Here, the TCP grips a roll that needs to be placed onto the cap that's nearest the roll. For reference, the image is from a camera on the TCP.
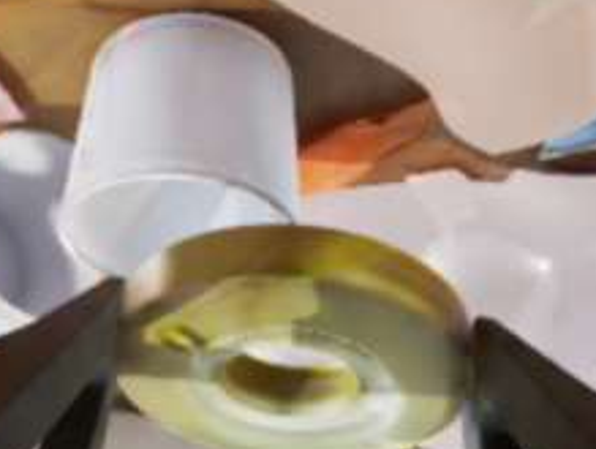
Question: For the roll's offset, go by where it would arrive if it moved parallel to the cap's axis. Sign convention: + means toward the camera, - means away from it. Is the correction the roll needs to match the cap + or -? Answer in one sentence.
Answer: The correction is -.
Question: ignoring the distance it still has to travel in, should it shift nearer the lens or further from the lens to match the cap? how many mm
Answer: further from the lens, 2.8 mm
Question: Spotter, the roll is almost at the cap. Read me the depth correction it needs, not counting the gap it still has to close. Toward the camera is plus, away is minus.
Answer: -2.8 mm
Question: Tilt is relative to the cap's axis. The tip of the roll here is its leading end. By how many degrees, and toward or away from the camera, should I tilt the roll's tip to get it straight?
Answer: 8 degrees, toward the camera.
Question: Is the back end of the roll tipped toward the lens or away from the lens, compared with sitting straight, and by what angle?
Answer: Toward the lens, 8°
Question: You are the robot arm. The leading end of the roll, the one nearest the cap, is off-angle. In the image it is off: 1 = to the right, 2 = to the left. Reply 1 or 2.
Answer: 1
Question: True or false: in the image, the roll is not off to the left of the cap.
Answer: True
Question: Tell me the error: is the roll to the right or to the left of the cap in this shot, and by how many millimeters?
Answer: To the right, 20.0 millimeters
